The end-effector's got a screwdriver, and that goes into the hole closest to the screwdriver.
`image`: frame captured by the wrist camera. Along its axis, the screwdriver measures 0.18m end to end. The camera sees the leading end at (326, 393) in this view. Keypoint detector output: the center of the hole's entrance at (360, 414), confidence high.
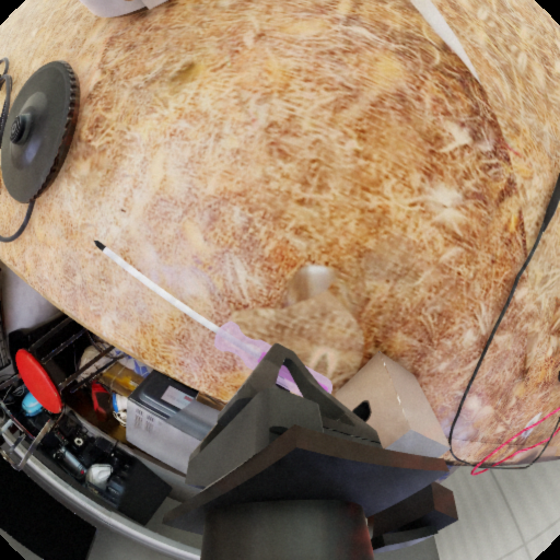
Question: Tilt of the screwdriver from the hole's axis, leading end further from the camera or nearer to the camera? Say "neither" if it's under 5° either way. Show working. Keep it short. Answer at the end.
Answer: If it were straight, the screwdriver would be seen about 63° from end-on
It's seen about 62° from end-on
Its tail end leans 63 - 62 = 1° nearer to the camera, so its leading end points further from the camera
So: neither
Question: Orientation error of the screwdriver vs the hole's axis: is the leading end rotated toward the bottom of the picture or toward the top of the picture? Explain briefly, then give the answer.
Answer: Leading end at (326, 393)
50 mm back along its center line: (261, 357)
If it were straight, that would be at (262, 354)
The difference has a component of 2.7 px toward the bottom of the picture
At about 1.64 px/mm, that's 2.7 / 1.64 = 1.6 mm
Its tail end leans asin(1.6 / 50) = 2° that way, so its leading end points toward the top of the picture
So: up
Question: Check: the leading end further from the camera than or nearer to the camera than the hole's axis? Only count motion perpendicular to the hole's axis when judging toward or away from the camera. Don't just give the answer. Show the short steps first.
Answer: Leading end at (326, 393), hole at (360, 414)
Gap along the axis ≈ 28.1 mm
Pushed straight in, it lands at (357, 410)
Its miss has a component of 4.7 px further from the camera
Scale that way ≈ 0.81 px/mm
Offset = 4.7 / 0.81 = 5.8 mm
So: further
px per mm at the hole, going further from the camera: 0.8
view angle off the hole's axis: 54°
